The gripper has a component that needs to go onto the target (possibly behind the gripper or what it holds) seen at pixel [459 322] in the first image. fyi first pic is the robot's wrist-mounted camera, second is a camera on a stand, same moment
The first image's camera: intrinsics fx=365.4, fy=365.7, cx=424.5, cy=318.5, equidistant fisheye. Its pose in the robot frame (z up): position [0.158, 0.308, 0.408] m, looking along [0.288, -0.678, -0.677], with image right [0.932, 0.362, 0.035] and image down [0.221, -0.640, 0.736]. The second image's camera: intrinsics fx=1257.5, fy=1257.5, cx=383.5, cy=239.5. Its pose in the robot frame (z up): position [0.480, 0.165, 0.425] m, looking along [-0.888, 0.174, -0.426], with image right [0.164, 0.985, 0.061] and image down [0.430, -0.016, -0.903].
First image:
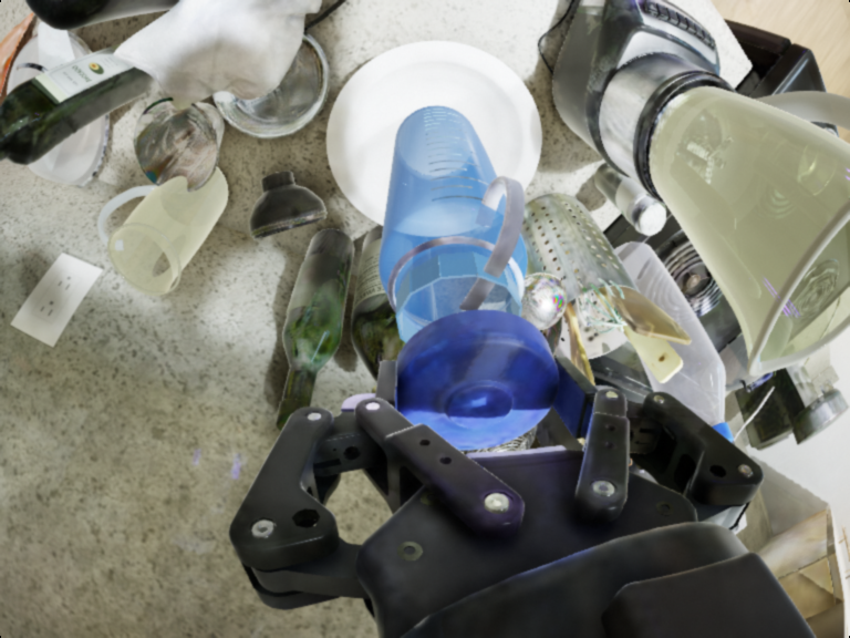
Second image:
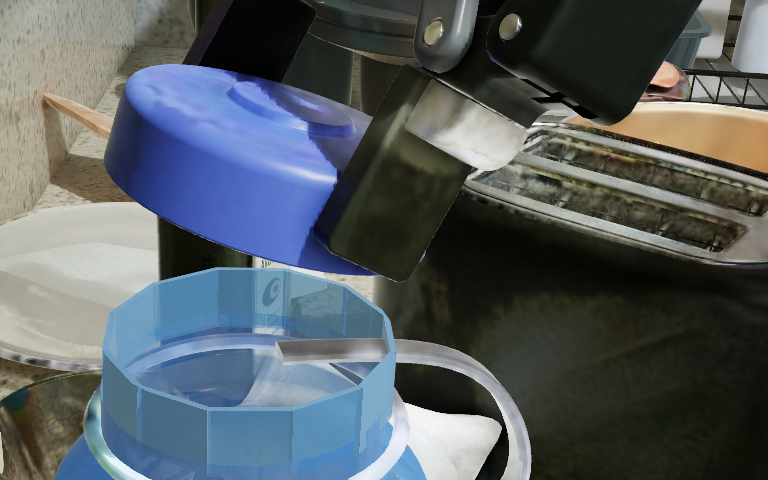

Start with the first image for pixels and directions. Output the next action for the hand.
Tilt the component's back end 3 degrees left and 14 degrees farther from the camera, pivoting on its leading end. Shift the component 4 mm left and 1 mm farther from the camera. Then push it straight on.
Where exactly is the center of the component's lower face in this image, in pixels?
[474, 372]
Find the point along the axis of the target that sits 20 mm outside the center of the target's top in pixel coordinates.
[463, 353]
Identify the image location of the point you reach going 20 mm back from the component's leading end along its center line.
[481, 403]
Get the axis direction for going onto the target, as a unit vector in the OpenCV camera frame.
[-0.03, -0.74, 0.68]
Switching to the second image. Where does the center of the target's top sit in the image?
[250, 331]
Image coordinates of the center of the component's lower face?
[267, 206]
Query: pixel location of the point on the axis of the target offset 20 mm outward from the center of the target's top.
[251, 252]
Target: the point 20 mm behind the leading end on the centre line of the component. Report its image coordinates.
[291, 118]
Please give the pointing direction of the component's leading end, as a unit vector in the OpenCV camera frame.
[-0.28, 0.92, 0.29]
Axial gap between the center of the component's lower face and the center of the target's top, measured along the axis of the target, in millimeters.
33 mm
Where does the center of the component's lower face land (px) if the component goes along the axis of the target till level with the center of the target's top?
[264, 337]
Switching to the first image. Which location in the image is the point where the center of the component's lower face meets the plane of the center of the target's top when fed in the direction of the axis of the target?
[467, 320]
